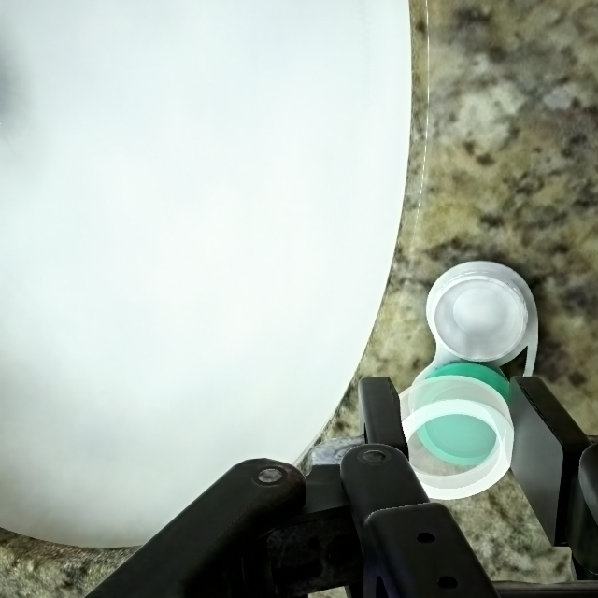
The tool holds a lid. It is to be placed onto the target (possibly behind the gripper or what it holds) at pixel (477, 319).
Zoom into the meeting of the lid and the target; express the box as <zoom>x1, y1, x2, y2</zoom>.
<zoom>298, 230, 598, 530</zoom>
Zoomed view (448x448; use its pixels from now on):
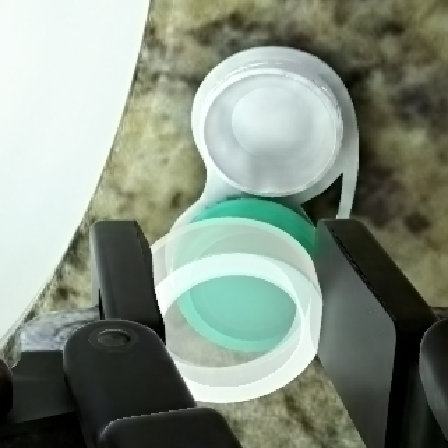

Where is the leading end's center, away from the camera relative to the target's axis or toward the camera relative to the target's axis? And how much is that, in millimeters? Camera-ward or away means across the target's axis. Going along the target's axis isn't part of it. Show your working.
Leading end at (220, 297), target at (268, 134)
Gap along the axis ≈ 42.3 mm
Pushed straight on, it lands at (243, 190)
Its miss has a component of 59.7 px away from the camera
Scale that way ≈ 4.66 px/mm
Offset = 59.7 / 4.66 = 12.8 mm
So: away, 12.8 mm

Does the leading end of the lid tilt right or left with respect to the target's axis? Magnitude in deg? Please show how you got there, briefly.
Leading end at (220, 297)
10 mm back along its center line: (231, 337)
If it were straight, that would be at (213, 330)
The difference has a component of 19.2 px right
At about 6.63 px/mm, that's 19.2 / 6.63 = 2.9 mm
Its rear end leans asin(2.9 / 10) = 17° that way, so its leading end points left
So: left, 17°

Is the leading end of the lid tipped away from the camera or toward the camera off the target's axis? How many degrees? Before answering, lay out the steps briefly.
Leading end at (220, 297)
10 mm back along its center line: (231, 337)
If it were straight, that would be at (213, 330)
The difference has a component of 4.4 px away from the camera
At about 5.49 px/mm, that's 4.4 / 5.49 = 0.8 mm
Its rear end leans asin(0.8 / 10) = 5° that way, so its leading end points toward the camera
So: toward, 5°

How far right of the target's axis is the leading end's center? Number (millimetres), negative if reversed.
-2.6
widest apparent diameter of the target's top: 144 px
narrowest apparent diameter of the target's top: 128 px
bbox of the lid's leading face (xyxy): [123, 216, 318, 372]
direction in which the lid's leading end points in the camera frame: [0.01, -0.46, 0.89]
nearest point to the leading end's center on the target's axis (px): (250, 232)
